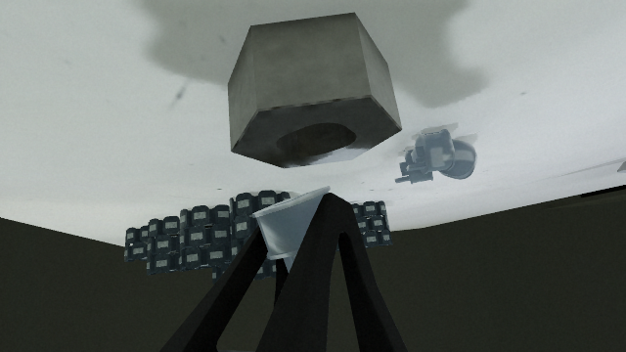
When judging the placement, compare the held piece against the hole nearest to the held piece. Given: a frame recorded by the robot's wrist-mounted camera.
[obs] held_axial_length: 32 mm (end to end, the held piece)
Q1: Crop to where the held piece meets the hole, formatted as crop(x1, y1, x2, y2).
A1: crop(190, 90, 430, 330)
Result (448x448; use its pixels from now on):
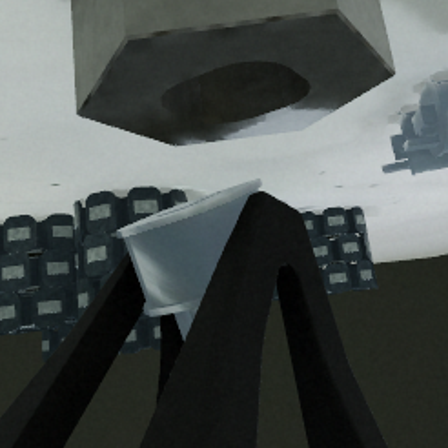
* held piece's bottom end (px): [189, 203]
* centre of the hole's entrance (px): [236, 96]
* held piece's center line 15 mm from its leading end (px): [211, 266]
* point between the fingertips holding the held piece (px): [221, 216]
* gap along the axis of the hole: 24.8 mm
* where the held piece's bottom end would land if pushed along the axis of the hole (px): [178, 102]
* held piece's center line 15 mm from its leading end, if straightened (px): [196, 270]

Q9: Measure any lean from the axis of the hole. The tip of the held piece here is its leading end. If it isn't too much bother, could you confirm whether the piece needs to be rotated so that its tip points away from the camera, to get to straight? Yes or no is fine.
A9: Yes

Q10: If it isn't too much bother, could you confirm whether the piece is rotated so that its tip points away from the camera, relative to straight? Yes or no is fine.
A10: No

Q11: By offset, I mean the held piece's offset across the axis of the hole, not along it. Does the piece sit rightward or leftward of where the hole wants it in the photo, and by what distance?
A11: Leftward, 13.9 mm

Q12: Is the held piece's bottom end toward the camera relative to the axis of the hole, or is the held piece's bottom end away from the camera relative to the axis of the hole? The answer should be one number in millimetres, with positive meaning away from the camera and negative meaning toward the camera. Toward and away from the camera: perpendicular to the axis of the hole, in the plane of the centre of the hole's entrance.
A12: -0.7

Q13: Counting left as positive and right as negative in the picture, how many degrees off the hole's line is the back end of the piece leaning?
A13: -13°

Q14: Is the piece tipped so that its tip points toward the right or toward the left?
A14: Its tip points toward the left.
